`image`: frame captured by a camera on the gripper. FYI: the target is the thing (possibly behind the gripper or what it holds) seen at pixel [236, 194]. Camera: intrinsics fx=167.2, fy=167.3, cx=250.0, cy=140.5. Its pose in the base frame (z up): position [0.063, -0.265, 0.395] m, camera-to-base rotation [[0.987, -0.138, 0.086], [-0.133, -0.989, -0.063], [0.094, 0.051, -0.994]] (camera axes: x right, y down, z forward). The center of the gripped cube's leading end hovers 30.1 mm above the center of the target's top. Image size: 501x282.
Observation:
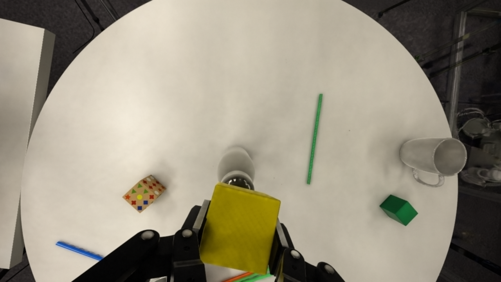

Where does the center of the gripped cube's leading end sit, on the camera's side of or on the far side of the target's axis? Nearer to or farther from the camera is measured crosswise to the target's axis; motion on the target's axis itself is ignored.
Far side

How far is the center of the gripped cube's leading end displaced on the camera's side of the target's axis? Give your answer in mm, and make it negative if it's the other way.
-6.9

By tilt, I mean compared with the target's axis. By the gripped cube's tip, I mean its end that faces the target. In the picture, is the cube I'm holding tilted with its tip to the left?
Yes

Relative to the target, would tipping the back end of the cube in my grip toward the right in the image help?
No

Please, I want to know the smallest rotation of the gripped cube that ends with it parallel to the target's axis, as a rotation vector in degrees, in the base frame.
[14, -5, 0]

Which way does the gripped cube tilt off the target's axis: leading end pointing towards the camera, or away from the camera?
Away

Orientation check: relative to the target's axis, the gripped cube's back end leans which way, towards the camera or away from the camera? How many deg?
14.3° towards

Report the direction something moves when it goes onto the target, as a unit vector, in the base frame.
[0.00, 0.00, -1.00]

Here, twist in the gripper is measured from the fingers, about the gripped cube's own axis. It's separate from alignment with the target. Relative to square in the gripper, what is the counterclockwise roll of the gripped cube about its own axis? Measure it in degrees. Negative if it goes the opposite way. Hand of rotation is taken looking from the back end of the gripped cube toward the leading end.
-1.7
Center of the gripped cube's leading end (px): x=235, y=212
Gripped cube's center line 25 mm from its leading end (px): x=237, y=219
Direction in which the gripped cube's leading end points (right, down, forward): [-0.15, 0.20, 0.97]
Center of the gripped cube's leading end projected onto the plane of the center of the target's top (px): x=235, y=200
